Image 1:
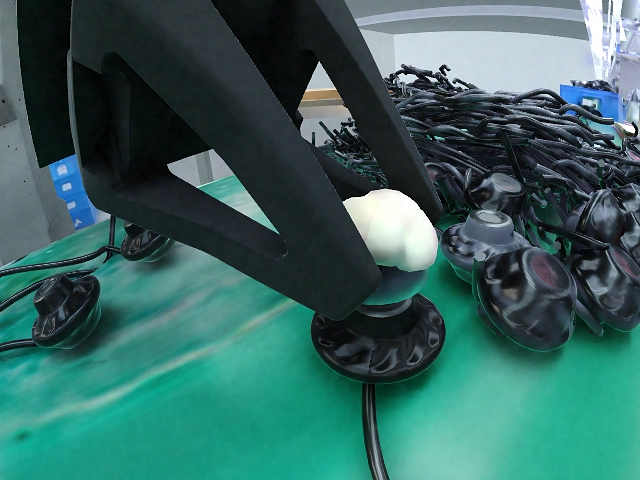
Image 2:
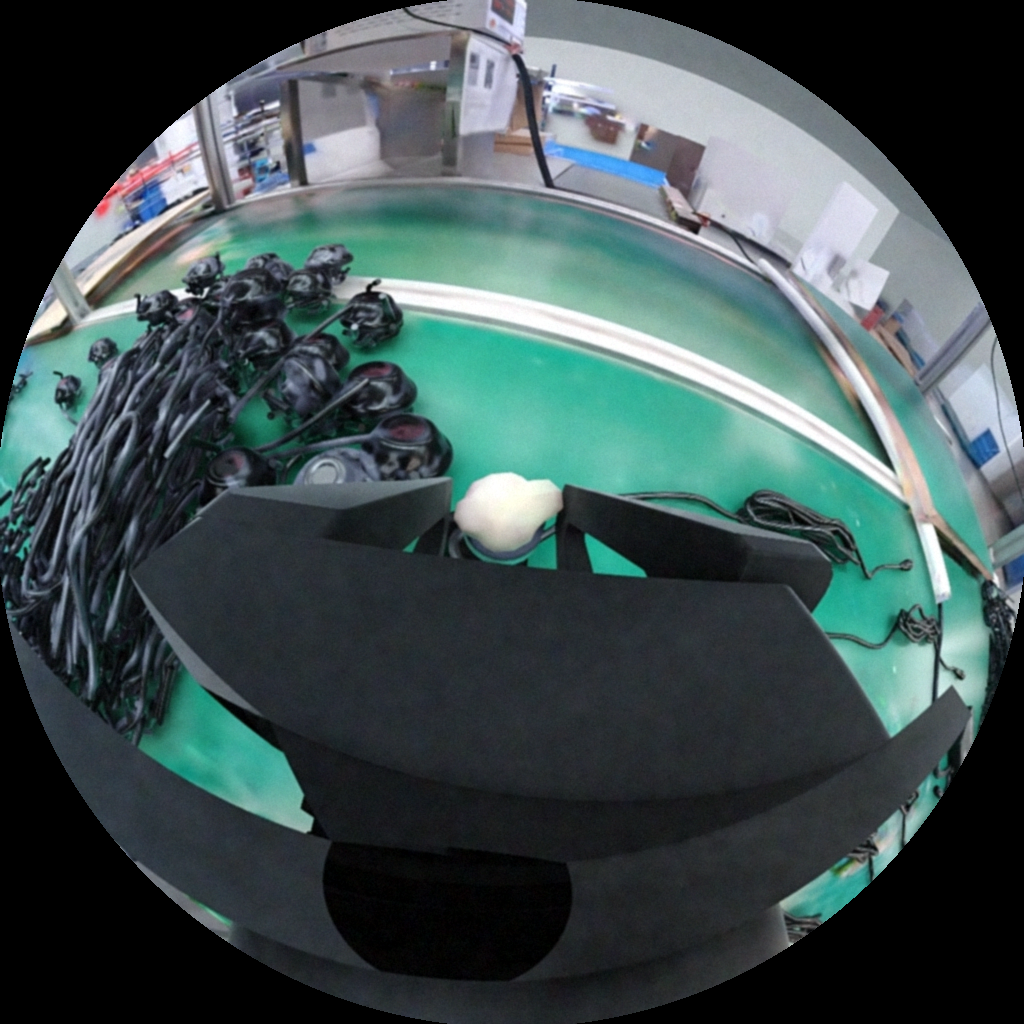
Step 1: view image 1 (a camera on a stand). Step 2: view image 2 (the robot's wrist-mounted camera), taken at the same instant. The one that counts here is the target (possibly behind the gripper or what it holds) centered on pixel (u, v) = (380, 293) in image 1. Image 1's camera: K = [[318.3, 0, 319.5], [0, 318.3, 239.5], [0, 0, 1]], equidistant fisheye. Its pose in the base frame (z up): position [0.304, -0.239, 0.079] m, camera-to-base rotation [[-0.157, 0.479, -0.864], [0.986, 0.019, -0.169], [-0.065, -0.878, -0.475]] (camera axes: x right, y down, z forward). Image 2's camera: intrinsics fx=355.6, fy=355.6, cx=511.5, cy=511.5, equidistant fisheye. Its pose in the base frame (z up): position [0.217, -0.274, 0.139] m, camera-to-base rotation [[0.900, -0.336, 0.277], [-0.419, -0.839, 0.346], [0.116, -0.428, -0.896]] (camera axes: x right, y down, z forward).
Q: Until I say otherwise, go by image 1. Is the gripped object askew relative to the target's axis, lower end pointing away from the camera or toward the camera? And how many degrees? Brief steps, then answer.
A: Lower end at [374, 270]
10 mm back along its center line: [374, 231]
If it were straight, that would be at [375, 231]
The difference has a component of 0.2 px away from the camera
At about 2.12 px/mm, that's 0.2 / 2.12 = 0.1 mm
Its upper end leans asin(0.1 / 10) = 1° that way, so its lower end points toward the camera
Final answer: toward, 1 degree
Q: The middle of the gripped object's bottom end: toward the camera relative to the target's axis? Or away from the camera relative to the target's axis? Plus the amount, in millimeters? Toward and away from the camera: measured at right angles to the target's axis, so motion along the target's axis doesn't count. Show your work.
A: Image 1: lower end at [374, 270], target at [380, 293]
Image 2: lower end at [502, 526], target at [474, 545]
Let g be the gap along the axis, d the offset away from image 1's camera, and s the offset to the right in image 1
s ≈ -1.7 mm
In image 1 it looks 5.3 mm out along the axis: 0.79 g + 0.62 d + 0.01 s = 5.3
In image 2 it looks 8.3 mm across the axis (right is positive): -0.91 d - 0.42 s = 8.3
Solving: g = 13.3 mm, d = -8.3 mm
Final answer: toward, 8.3 mm
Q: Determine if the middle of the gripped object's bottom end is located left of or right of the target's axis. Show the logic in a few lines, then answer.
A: Lower end at [374, 270], target at [380, 293]
Gap along the axis ≈ 13.4 mm
Pushed straight on, it lands at [372, 313]
Its miss has a component of 6.6 px left
Scale that way ≈ 3.75 px/mm
Offset = 6.6 / 3.75 = 1.8 mm
Final answer: left
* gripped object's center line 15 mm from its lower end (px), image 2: [507, 506]
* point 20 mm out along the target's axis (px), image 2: [476, 522]
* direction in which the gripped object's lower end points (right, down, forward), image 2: [-0.11, 0.41, 0.90]
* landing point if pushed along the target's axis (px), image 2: [498, 542]
